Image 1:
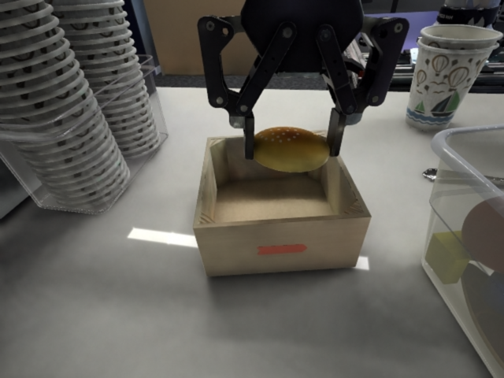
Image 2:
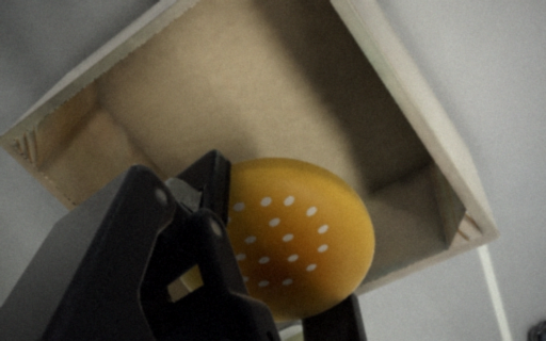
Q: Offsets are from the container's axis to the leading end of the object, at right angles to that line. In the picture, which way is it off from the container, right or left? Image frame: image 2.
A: right
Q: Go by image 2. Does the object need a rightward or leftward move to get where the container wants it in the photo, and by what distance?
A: Leftward, 13.2 mm
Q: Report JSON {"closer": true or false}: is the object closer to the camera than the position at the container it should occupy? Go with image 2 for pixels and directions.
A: {"closer": false}
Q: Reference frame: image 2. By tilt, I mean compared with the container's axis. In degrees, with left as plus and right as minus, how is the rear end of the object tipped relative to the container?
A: -7°
